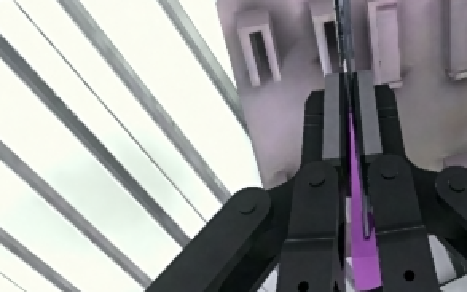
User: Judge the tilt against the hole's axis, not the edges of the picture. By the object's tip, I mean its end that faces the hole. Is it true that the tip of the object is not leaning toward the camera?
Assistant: No
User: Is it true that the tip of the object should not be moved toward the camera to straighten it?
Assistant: Yes
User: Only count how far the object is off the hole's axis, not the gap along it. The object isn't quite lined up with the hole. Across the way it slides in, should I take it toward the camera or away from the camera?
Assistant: away
